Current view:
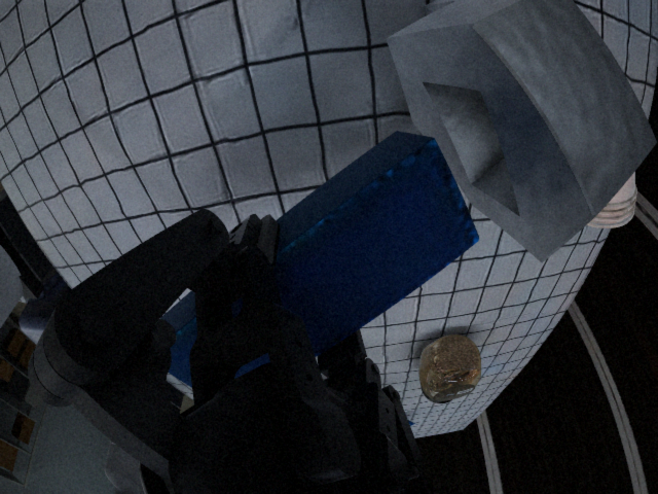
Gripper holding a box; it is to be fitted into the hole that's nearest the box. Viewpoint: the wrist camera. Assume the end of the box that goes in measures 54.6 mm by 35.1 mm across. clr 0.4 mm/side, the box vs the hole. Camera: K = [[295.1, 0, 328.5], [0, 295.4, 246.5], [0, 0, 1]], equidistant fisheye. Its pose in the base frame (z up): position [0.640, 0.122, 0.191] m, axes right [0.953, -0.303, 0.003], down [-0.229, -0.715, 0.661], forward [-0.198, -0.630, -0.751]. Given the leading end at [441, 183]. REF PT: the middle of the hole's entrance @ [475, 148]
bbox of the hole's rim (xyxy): [422, 81, 520, 219]
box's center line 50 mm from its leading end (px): [354, 248]
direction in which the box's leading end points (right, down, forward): [0.80, -0.59, -0.11]
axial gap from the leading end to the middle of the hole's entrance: 13.4 mm
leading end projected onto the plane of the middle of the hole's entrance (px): [463, 167]

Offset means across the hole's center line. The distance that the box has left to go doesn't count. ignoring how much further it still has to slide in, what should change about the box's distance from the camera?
make it closer

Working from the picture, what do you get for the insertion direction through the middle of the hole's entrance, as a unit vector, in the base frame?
[0.92, 0.29, -0.25]

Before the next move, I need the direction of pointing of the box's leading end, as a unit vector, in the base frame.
[0.92, 0.25, -0.31]

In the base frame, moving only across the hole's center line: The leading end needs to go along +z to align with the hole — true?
yes

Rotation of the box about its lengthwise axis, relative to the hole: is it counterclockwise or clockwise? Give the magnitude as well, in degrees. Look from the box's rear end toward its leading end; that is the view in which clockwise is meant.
counterclockwise, 7 degrees

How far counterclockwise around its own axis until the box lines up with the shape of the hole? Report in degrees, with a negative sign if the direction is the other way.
-7

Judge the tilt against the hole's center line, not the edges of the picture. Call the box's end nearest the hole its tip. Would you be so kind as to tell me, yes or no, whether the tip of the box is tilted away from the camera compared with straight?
Yes

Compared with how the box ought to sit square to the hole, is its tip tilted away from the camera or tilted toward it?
Away from the camera
